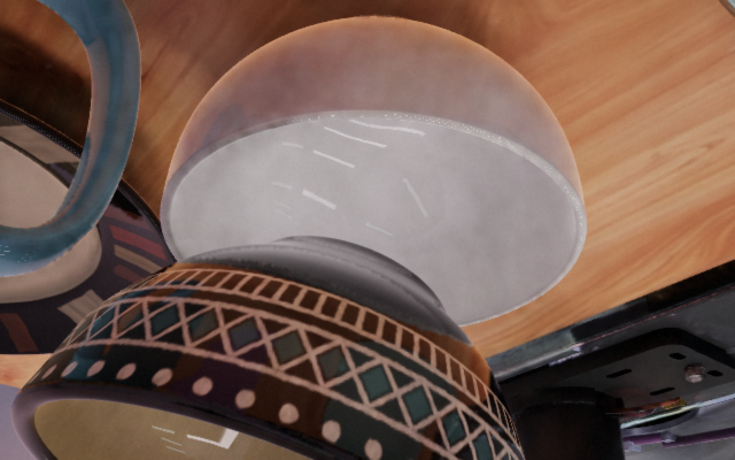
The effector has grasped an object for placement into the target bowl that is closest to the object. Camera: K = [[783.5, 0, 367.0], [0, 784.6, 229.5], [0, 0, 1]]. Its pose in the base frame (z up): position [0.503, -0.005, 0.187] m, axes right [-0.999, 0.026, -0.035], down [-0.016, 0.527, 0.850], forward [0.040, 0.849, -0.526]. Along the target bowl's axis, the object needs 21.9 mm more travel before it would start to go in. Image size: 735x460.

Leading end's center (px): [347, 301]
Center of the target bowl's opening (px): [371, 249]
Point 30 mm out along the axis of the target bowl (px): [368, 347]
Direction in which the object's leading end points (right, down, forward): [0.30, -0.75, 0.58]
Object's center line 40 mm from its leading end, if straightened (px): [339, 458]
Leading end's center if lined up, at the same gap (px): [369, 319]
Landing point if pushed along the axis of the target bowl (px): [351, 229]
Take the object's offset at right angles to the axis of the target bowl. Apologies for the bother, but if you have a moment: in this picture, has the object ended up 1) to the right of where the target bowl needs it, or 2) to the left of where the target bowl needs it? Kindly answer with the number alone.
2
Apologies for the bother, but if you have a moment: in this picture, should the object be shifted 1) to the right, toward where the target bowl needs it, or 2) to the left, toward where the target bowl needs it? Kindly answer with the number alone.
1
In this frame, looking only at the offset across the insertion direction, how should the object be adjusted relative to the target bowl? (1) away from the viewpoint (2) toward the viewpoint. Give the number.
1
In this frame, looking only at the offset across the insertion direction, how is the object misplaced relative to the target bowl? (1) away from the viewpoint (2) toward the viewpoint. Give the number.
2
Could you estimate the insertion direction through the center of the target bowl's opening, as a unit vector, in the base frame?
[0.00, 0.00, -1.00]
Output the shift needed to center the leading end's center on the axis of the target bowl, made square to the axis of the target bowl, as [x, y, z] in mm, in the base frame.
[-5.2, 10.4, 0.0]
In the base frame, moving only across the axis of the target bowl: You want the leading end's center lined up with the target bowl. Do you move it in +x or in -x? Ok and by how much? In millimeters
-x, 5.2 mm
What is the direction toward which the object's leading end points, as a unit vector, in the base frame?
[-0.26, 0.10, -0.96]
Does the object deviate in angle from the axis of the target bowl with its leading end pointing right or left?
Right
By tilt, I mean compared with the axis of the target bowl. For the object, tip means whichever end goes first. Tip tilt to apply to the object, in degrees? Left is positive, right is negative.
+16°
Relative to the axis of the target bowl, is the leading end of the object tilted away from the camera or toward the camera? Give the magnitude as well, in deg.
Away, 5 degrees
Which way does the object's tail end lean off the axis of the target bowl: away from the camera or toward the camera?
Toward
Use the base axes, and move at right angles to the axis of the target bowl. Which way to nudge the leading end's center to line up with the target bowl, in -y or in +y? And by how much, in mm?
+y, 10.4 mm
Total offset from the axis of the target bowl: 11.6 mm
